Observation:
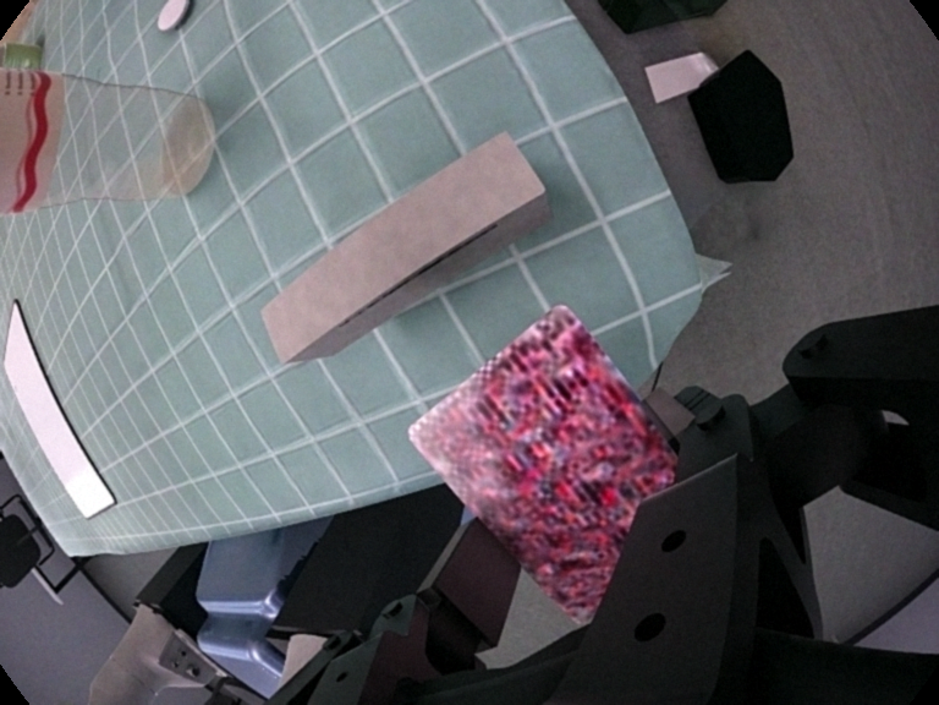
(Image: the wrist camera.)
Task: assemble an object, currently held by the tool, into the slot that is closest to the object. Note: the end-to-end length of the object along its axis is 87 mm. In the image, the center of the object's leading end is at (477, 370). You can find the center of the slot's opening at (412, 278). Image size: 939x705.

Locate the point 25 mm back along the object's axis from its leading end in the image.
(537, 443)
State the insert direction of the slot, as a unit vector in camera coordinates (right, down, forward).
[-0.46, -0.88, 0.06]
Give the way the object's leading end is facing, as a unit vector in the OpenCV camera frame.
[-0.64, -0.77, 0.06]
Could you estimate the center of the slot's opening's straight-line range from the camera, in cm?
11.4 cm
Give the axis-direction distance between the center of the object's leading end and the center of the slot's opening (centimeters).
3.2 cm
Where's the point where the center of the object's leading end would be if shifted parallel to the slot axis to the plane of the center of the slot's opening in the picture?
(422, 264)
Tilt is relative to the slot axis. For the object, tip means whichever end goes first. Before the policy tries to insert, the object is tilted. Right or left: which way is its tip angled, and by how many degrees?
Left, 12 degrees
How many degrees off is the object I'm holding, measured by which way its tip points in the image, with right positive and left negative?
-12°
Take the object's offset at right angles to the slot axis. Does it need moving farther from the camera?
Yes.
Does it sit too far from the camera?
No.
